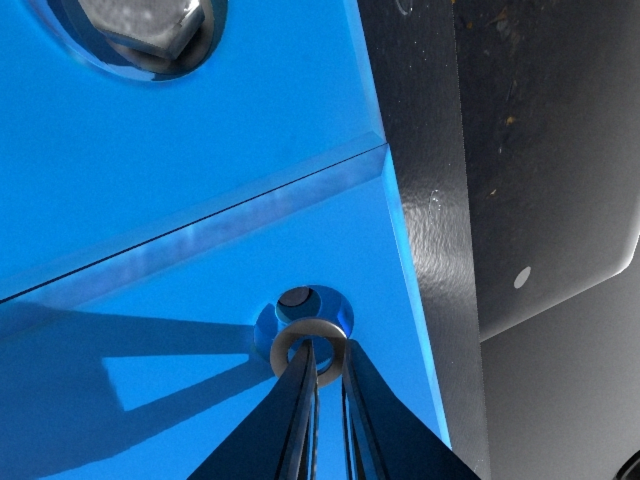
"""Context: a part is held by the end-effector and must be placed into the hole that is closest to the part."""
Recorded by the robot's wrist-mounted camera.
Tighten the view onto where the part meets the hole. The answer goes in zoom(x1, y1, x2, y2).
zoom(190, 270, 350, 430)
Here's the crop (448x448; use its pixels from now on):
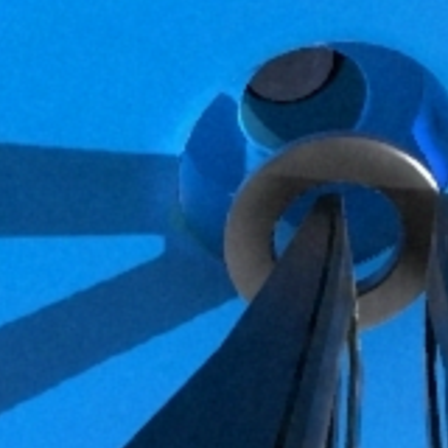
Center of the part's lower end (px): x=336, y=229
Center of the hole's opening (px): x=325, y=168
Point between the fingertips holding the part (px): x=386, y=238
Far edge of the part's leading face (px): x=361, y=318
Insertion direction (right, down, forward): [-0.26, -0.34, 0.90]
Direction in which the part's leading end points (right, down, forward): [-0.11, -0.20, 0.97]
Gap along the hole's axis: 5.6 mm
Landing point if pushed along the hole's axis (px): x=328, y=199
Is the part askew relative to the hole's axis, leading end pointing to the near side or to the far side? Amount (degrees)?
Far side, 10°
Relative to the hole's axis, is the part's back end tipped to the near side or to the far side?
Near side
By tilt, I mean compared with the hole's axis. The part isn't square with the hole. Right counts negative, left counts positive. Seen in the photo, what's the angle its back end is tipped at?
6°
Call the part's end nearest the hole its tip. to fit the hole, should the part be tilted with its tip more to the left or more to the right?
left
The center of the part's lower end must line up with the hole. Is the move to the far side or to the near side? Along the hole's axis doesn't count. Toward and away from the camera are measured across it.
Near side
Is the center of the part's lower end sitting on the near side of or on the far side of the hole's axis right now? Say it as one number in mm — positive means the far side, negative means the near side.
5.6
